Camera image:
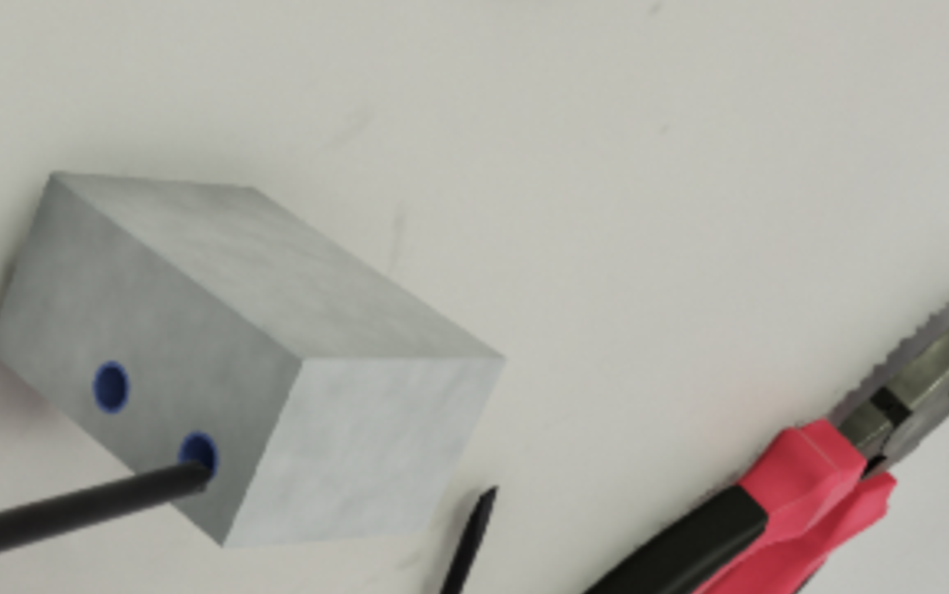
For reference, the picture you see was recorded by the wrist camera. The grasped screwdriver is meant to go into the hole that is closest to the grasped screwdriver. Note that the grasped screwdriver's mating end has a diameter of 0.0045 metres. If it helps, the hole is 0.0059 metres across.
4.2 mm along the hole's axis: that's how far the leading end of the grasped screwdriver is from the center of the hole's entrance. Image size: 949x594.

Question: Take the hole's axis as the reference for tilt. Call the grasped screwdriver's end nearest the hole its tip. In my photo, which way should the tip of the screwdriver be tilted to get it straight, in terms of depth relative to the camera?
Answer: Toward the camera
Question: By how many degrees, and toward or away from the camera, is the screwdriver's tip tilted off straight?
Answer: 19 degrees, away from the camera.
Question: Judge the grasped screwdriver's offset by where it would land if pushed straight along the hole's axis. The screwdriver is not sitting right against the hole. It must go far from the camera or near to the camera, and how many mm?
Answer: Far from the camera, by 5.6 mm.
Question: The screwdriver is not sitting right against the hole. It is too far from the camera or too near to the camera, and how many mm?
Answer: Too near to the camera, by 5.6 mm.
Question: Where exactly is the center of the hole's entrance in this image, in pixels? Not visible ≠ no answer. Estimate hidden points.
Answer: (198, 458)
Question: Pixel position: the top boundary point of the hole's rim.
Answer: (197, 436)
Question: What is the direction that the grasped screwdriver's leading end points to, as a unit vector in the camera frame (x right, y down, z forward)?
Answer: [0.49, -0.15, 0.86]
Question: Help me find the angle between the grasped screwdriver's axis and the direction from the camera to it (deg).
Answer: 25°
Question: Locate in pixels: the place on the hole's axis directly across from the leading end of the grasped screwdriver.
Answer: (176, 459)
